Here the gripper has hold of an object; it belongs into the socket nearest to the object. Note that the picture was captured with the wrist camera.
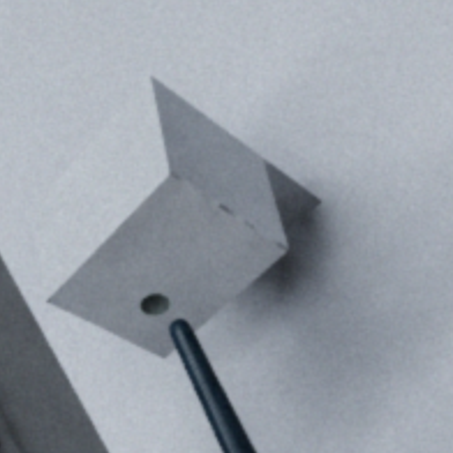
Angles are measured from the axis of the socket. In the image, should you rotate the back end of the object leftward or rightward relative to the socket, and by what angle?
Leftward, 14°
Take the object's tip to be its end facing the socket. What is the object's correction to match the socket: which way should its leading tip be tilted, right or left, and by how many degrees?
Right, 14 degrees
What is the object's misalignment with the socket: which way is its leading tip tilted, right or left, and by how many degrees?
Left, 14 degrees
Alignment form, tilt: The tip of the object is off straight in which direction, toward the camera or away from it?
The tip is off straight by 12° toward the camera.
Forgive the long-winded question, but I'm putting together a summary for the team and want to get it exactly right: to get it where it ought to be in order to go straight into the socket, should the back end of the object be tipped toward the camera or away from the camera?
Toward
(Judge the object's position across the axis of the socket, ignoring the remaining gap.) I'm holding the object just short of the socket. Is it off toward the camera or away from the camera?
It's off toward the camera.
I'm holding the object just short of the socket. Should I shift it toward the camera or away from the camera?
I should shift it away from the camera.
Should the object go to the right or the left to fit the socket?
It should go to the left.
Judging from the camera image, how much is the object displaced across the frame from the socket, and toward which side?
3.7 mm toward the right
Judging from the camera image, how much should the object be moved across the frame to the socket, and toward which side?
3.7 mm toward the left
